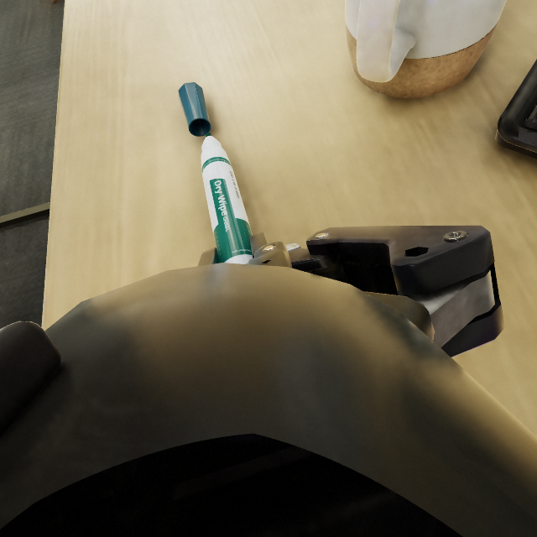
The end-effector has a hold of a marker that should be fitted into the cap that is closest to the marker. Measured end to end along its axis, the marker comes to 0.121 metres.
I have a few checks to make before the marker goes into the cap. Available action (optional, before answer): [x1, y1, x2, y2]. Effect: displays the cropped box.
[140, 90, 240, 190]
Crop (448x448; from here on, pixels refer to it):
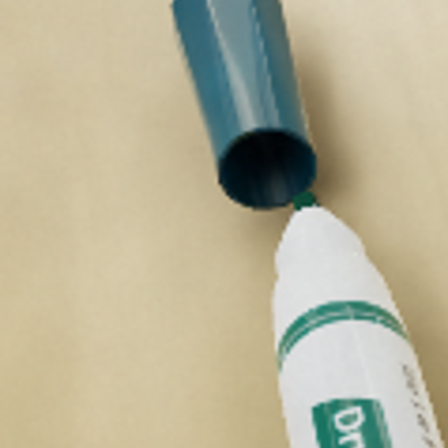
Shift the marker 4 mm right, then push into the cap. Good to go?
Not yet. That move goes the wrong way. Tilt the marker's rear end 9 degrees farther from the camera, pivoting on its leading end. Shift the marker 4 mm left. Then push it straight in.
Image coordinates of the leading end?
(307, 202)
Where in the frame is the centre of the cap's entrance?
(267, 169)
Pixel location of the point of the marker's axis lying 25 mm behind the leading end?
(332, 306)
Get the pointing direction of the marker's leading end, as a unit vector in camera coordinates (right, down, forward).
[-0.23, -0.77, 0.60]
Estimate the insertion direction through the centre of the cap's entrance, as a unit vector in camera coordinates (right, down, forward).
[-0.26, -0.85, 0.46]
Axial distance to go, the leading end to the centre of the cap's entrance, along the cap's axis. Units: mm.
6 mm
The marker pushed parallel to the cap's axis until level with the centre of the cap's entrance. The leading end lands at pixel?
(298, 171)
